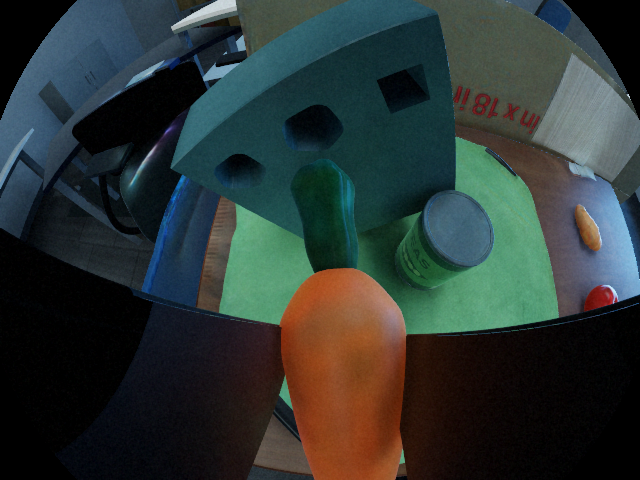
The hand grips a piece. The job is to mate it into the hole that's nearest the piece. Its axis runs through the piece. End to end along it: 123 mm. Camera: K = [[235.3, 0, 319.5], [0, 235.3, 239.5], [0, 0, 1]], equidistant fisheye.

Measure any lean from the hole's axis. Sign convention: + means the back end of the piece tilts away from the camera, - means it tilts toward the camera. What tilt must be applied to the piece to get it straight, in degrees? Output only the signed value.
-4
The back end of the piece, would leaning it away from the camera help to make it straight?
No
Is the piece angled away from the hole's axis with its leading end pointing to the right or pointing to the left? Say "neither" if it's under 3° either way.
neither
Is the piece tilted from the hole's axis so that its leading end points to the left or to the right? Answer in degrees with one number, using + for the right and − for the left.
2
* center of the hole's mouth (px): [313, 130]
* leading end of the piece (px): [318, 168]
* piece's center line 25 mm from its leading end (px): [331, 252]
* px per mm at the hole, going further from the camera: 2.2
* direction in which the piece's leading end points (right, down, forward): [-0.13, -0.94, 0.32]
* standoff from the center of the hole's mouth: 16.9 mm
